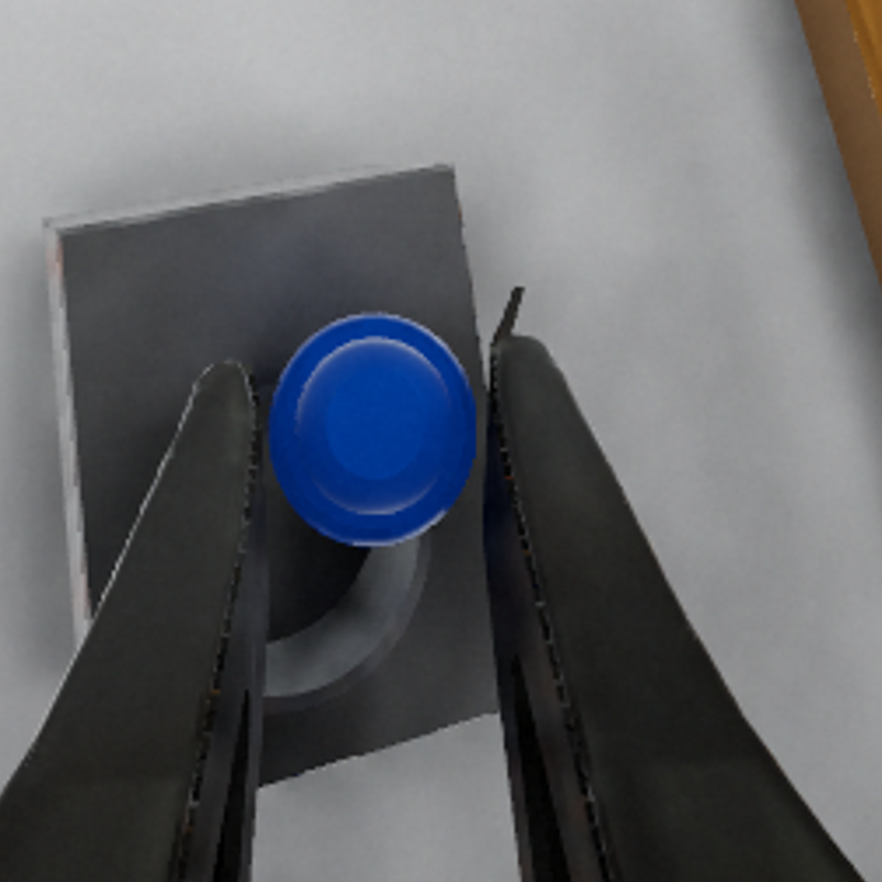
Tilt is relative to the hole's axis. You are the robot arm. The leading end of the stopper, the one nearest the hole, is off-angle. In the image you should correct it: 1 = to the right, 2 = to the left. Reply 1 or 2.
2
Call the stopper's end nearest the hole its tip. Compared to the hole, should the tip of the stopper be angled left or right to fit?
Left.
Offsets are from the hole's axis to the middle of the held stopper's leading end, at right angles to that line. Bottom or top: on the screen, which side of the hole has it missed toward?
top
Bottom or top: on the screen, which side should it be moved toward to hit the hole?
bottom
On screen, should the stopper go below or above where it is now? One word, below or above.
below
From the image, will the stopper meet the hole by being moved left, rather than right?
Yes
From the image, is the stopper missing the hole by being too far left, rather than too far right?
No
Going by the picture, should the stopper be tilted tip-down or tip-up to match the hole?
tip-up
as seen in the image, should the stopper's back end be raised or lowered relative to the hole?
it should be lowered.
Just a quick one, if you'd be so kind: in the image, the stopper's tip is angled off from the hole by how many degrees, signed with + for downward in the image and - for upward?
+10°
